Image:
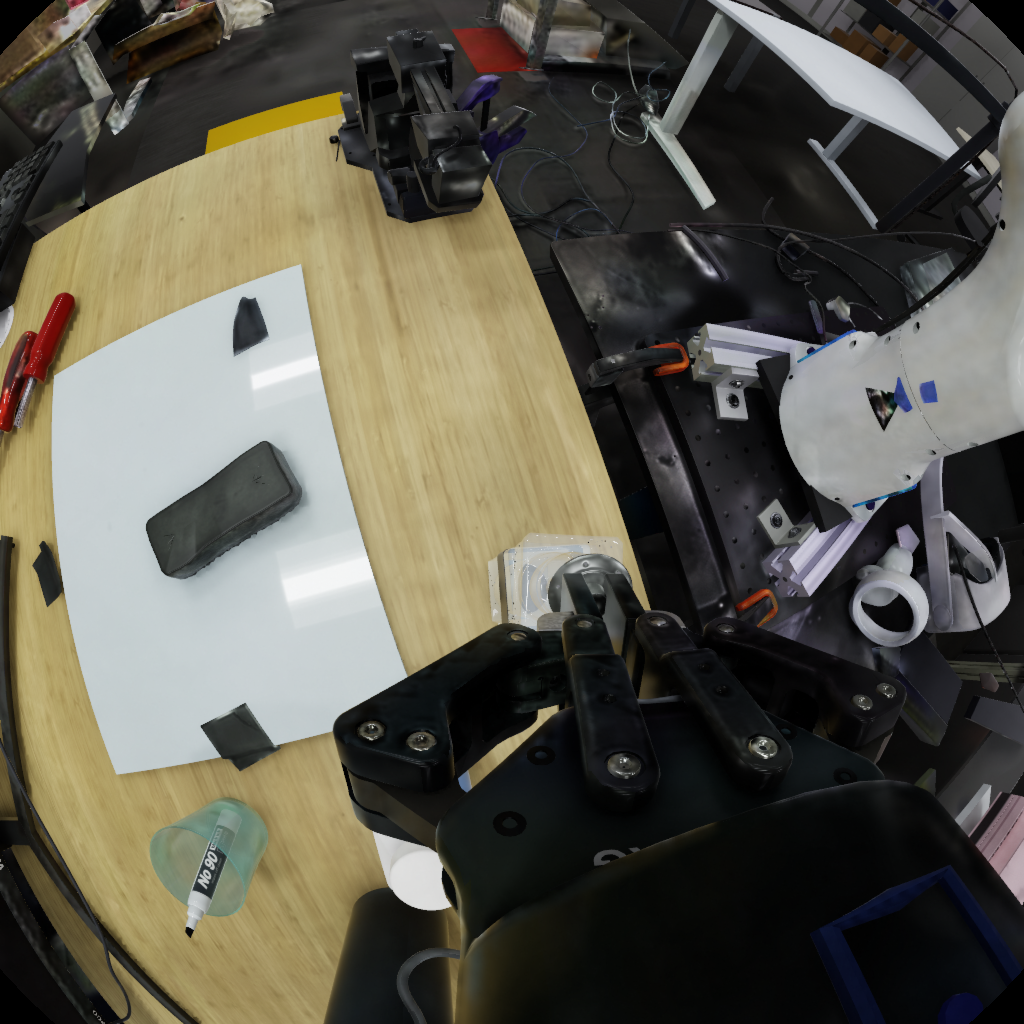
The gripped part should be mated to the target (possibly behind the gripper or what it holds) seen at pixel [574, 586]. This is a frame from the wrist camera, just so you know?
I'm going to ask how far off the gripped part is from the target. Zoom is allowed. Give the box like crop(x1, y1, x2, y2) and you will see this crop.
crop(440, 490, 640, 690)
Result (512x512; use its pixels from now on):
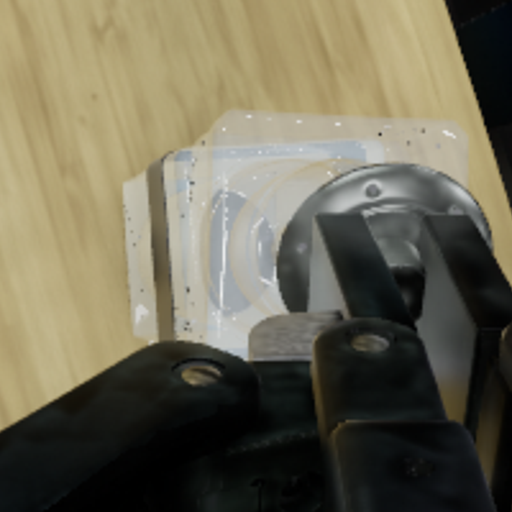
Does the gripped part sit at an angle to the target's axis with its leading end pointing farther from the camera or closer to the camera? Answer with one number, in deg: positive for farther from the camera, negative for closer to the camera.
8
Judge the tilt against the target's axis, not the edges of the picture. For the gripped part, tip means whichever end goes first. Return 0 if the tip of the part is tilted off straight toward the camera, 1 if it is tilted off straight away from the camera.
1
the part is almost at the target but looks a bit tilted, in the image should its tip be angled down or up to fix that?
its tip should be angled down.
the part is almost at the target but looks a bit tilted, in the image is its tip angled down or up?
its tip is angled up.
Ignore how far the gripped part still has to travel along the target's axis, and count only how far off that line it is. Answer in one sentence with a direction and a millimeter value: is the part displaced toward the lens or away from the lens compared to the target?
It is displaced 3.7 mm toward the lens.
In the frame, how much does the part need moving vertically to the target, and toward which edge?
2.5 mm, toward the top edge
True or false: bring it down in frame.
False
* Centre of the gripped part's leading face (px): (385, 262)
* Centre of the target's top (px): (345, 247)
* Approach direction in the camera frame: [-0.14, 0.17, 0.98]
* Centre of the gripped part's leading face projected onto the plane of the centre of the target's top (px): (324, 262)
